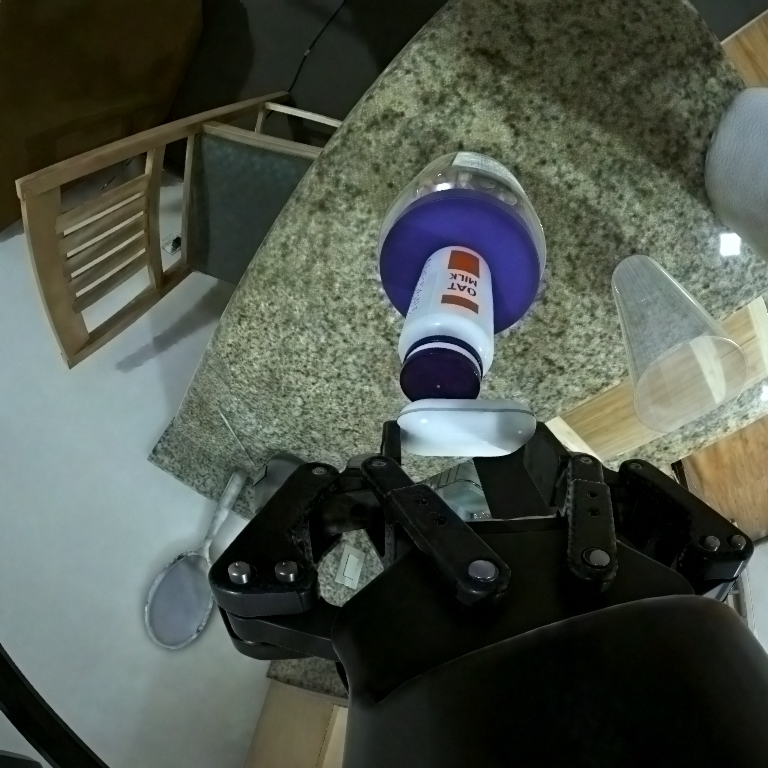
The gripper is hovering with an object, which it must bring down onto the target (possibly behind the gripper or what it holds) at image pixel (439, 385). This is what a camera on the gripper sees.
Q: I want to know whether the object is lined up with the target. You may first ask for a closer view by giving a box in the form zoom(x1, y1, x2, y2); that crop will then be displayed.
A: zoom(360, 300, 580, 520)
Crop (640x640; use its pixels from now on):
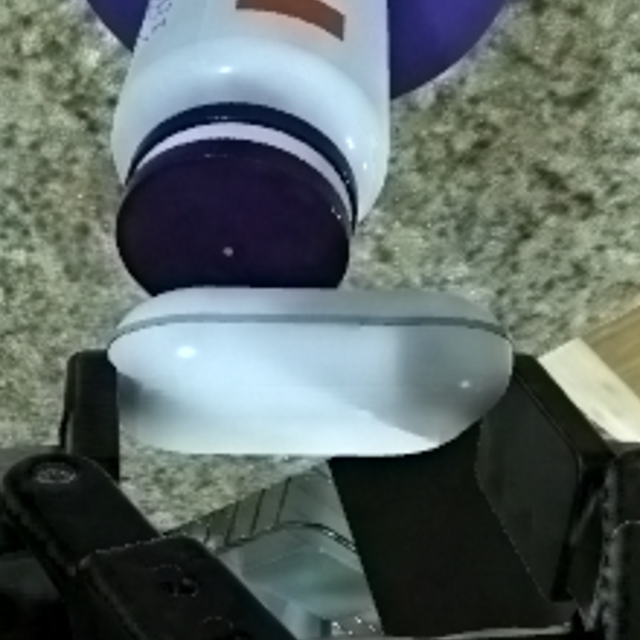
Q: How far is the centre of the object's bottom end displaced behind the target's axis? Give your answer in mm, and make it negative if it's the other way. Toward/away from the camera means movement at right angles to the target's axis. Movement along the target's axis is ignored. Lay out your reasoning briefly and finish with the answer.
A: Leading end at (303, 319), target at (230, 249)
Gap along the axis ≈ 13.4 mm
Pushed straight on, it lands at (309, 258)
Its miss has a component of 1.0 px toward the viewer
Scale that way ≈ 4.4 px/mm
Offset = 1.0 / 4.4 = 0.2 mm
Final answer: -0.2
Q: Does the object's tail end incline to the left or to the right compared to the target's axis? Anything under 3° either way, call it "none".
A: Right
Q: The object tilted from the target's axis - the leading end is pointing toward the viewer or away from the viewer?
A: Toward
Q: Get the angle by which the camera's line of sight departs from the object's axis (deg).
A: 72°
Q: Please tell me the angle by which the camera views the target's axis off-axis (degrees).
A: 45°
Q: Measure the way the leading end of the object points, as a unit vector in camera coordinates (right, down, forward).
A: [0.04, -0.93, 0.37]
